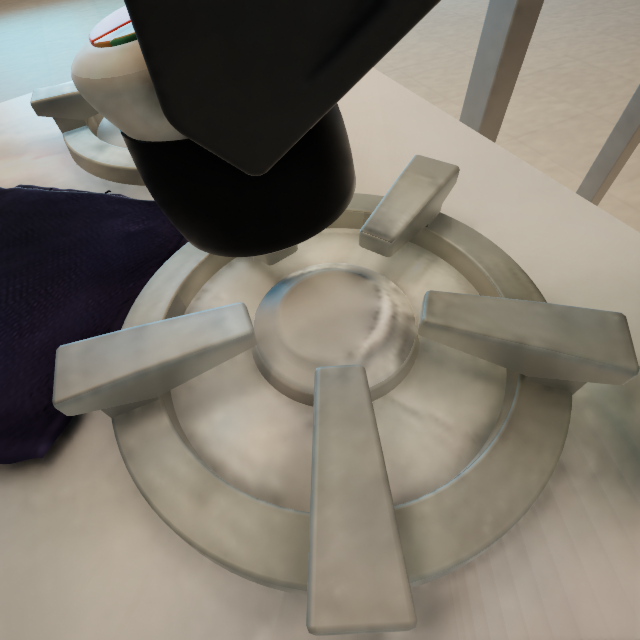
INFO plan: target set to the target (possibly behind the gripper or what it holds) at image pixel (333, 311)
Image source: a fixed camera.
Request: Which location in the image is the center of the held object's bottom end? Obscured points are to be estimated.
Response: x=263, y=202
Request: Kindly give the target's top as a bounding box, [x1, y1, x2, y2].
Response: [272, 267, 395, 365]
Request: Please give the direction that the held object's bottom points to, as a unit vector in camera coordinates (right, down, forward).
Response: [0.26, 0.55, 0.79]
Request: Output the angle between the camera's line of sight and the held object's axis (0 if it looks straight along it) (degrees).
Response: 57 degrees
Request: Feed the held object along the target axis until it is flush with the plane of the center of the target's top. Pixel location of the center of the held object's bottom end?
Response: x=289, y=336
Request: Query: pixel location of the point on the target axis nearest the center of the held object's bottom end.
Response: x=330, y=173
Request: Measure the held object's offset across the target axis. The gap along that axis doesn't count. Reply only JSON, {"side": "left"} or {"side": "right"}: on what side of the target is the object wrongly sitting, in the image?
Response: {"side": "left"}
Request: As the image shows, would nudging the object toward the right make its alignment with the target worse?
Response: No
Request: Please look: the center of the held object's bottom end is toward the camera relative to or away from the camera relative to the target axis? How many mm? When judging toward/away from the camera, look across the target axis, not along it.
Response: Toward, 7.1 mm
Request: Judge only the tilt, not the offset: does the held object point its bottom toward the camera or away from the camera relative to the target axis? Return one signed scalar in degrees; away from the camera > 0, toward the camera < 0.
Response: 0
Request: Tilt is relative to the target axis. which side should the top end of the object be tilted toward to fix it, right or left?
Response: right
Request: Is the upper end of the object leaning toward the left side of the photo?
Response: Yes
